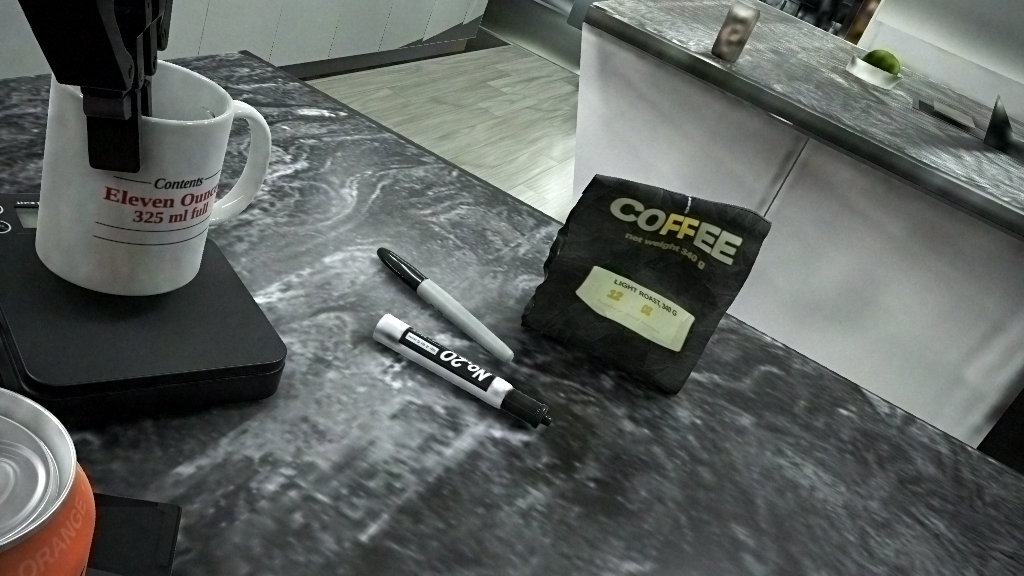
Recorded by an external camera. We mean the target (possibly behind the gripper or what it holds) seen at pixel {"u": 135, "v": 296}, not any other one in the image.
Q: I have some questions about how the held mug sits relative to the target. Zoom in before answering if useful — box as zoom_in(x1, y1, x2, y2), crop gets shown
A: zoom_in(0, 66, 510, 576)
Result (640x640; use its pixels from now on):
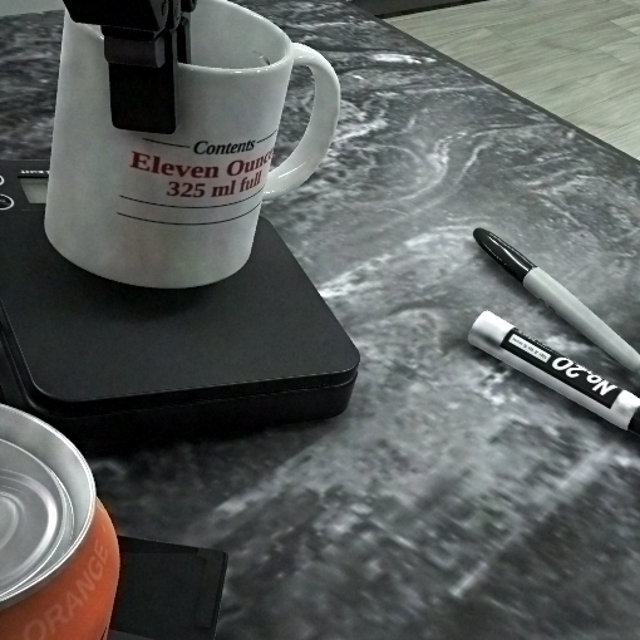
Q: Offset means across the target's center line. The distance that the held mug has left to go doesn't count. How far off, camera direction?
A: 14.6 mm too far from the camera.
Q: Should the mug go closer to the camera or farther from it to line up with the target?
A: Closer
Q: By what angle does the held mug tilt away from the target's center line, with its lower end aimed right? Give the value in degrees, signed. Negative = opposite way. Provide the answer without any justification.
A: 1
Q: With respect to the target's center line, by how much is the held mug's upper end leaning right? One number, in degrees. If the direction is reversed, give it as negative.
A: -1
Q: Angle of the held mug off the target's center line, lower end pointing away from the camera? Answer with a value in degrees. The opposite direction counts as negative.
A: -1
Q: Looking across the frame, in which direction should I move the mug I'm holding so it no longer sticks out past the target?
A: To the right.
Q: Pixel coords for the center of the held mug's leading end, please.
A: (150, 237)
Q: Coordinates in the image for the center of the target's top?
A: (169, 289)
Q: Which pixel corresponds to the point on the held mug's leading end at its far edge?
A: (160, 193)
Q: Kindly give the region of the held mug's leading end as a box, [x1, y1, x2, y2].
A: [45, 190, 249, 290]
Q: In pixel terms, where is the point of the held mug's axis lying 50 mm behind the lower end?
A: (168, 131)
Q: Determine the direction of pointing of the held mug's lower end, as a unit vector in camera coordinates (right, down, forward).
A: [-0.33, 0.83, 0.44]
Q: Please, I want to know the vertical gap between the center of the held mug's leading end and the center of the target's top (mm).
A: 14.6 mm
